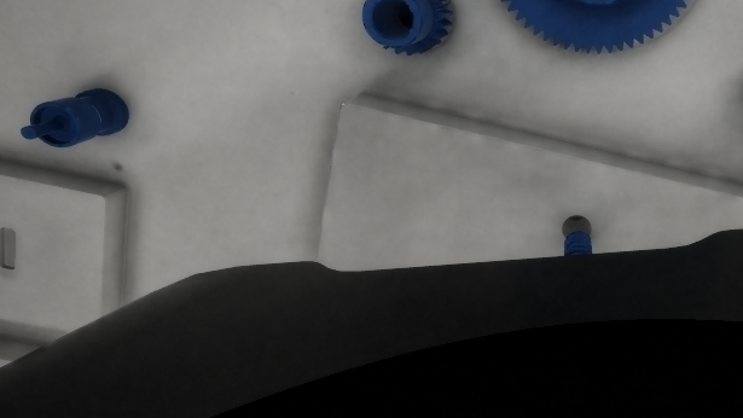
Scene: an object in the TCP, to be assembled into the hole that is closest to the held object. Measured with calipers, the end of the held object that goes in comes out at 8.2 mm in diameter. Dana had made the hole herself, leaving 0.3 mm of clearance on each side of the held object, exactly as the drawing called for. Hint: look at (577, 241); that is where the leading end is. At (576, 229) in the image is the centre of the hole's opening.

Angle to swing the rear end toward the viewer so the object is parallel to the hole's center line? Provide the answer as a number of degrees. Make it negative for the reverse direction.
+1
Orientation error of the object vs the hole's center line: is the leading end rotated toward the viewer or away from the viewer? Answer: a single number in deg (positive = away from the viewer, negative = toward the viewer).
-1
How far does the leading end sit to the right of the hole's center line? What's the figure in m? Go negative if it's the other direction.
+0.0001
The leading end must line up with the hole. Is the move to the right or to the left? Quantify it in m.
Left, 0.0001 m
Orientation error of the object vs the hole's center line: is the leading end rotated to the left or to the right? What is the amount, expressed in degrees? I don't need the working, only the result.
0 degrees
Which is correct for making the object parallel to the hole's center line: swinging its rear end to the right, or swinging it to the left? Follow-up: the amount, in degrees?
0 degrees
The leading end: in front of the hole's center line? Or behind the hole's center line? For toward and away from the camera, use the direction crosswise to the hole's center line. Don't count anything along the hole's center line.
Behind
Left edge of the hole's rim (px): (562, 229)
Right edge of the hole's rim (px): (591, 228)
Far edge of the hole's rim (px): (577, 242)
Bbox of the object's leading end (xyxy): [564, 229, 591, 253]
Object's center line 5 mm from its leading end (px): (578, 250)
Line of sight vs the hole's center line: 29 degrees
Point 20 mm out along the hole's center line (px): (578, 265)
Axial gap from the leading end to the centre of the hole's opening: 0.0031 m
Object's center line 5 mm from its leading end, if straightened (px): (578, 250)
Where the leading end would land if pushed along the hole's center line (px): (577, 236)
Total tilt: 1 degree
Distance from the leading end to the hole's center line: 0.0026 m
